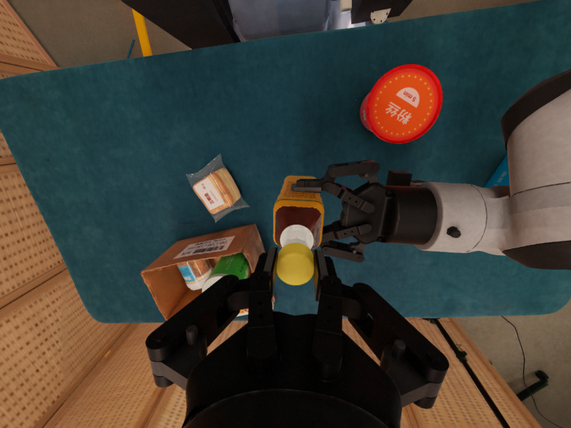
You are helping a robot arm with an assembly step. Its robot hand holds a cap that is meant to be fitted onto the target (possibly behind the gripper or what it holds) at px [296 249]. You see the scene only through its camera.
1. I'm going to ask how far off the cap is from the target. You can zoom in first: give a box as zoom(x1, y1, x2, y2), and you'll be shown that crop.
zoom(250, 210, 350, 310)
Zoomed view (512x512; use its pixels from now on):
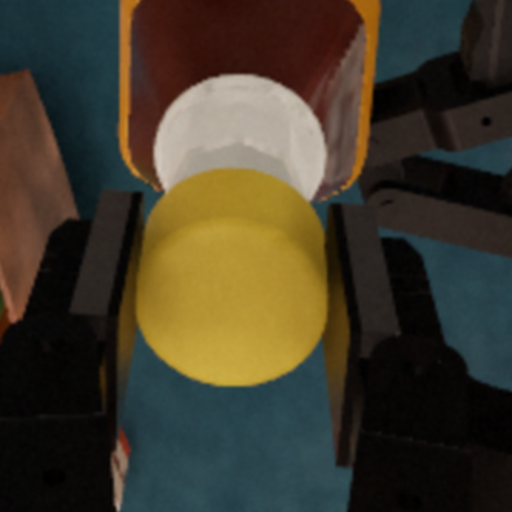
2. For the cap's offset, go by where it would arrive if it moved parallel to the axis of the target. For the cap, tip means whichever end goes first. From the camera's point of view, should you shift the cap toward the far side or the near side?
The near side
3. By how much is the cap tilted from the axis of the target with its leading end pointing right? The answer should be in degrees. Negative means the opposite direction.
0
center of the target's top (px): (236, 199)
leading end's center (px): (234, 249)
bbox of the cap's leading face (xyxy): [142, 166, 326, 327]
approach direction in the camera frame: [0.07, -0.35, 0.93]
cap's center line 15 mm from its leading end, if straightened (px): (230, 300)
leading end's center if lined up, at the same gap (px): (234, 238)
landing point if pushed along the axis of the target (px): (236, 209)
